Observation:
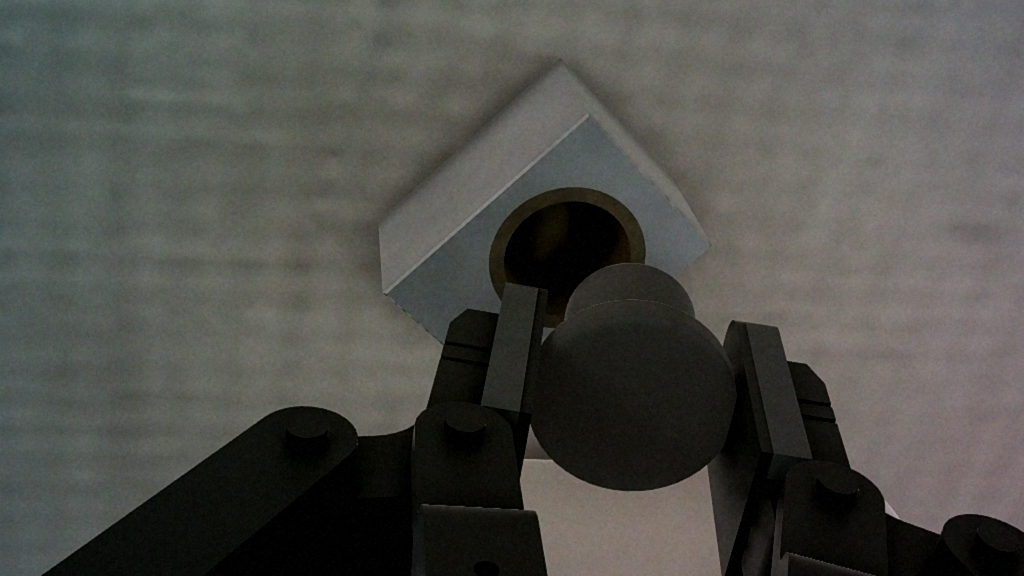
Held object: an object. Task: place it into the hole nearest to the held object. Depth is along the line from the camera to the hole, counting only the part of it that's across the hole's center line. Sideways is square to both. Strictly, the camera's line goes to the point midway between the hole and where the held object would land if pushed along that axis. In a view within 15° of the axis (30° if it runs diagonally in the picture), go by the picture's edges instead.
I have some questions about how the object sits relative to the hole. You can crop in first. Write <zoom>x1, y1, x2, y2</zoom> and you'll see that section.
<zoom>490, 160, 830, 500</zoom>
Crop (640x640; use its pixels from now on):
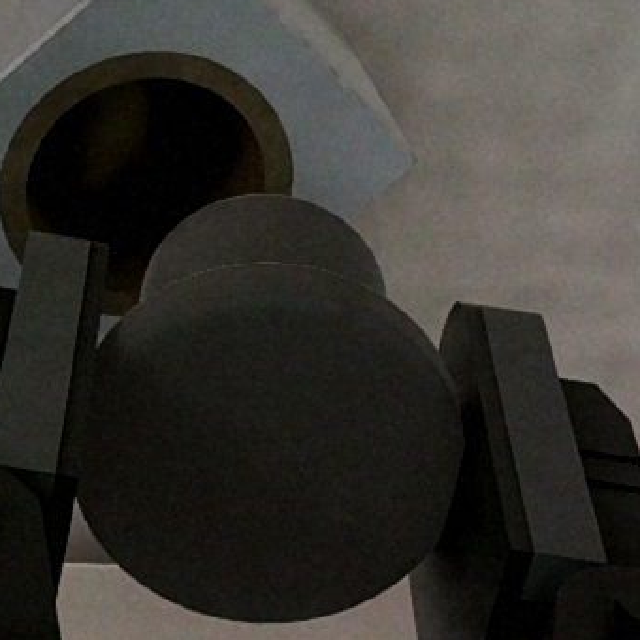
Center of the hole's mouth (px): (146, 188)
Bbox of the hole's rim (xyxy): [27, 78, 264, 293]
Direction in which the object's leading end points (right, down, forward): [0.08, -0.45, 0.89]
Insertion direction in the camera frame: [-0.12, -0.47, 0.87]
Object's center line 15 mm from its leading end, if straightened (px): (300, 388)

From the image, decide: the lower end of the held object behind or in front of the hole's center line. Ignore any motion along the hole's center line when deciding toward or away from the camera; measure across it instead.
Behind

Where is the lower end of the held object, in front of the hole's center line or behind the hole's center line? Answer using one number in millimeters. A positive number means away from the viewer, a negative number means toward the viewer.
2.8

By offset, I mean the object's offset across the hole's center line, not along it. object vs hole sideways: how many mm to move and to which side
6.3 mm, left

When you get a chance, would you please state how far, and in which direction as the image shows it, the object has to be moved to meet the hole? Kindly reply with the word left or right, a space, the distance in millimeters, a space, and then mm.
left 6.3 mm

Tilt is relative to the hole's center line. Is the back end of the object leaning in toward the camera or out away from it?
toward
